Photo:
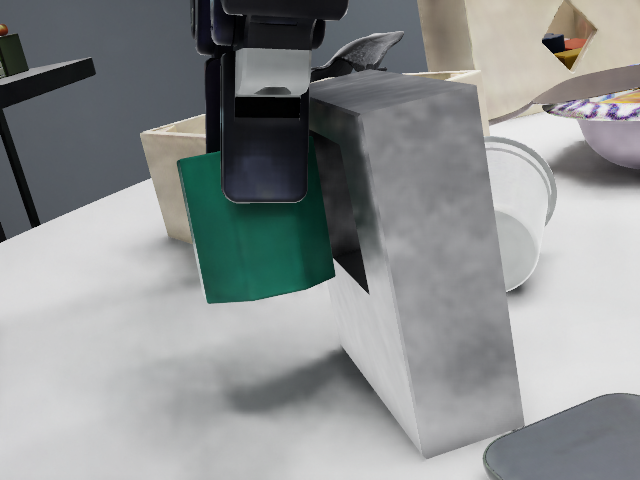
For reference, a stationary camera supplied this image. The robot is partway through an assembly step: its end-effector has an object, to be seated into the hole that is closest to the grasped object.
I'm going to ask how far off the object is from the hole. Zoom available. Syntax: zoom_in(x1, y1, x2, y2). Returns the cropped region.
zoom_in(80, 30, 410, 360)
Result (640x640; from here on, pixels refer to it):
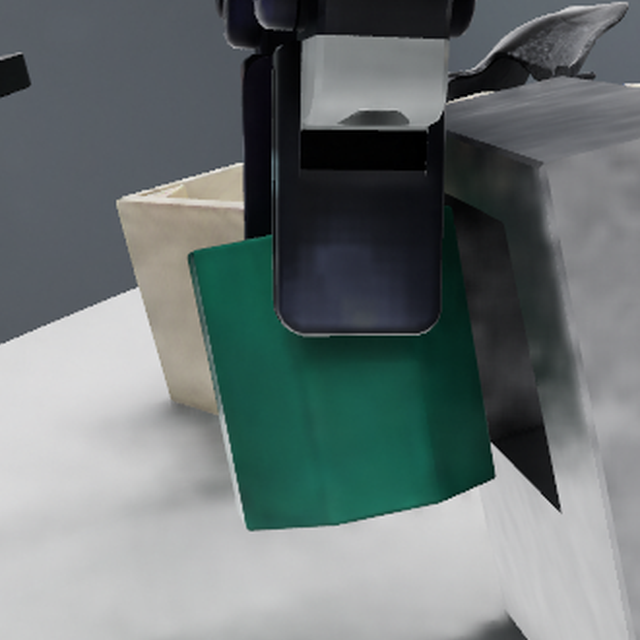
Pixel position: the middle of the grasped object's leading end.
(463, 341)
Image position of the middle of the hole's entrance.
(495, 342)
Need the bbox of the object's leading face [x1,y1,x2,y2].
[428, 203, 500, 480]
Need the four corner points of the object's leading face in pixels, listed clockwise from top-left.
(428, 211), (455, 203), (500, 480), (471, 467)
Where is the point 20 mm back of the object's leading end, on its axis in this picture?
(331, 365)
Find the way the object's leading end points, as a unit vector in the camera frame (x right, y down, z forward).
[0.96, -0.18, 0.21]
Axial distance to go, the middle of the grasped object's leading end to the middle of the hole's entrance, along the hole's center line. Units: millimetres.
2.6 mm
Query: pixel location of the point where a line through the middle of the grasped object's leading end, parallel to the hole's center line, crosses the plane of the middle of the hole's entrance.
(480, 337)
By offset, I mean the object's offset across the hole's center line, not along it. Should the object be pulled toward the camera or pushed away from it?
pulled
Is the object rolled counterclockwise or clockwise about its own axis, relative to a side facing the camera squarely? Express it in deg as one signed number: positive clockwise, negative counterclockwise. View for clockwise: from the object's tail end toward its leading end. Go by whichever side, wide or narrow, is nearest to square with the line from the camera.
4
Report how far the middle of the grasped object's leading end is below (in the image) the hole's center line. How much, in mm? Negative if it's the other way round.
-1.3
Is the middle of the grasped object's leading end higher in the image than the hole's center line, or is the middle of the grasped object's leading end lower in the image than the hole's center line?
Higher
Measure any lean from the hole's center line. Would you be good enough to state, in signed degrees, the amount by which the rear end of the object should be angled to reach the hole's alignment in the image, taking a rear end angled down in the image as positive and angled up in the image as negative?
+5°
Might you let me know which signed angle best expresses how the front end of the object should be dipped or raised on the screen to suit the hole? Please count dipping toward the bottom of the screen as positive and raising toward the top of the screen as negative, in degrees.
-5°
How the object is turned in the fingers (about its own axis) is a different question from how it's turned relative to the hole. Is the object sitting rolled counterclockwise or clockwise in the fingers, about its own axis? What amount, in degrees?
6° counterclockwise
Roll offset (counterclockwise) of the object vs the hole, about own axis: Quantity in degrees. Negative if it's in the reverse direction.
11
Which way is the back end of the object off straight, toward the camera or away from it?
Toward the camera, by 2°.
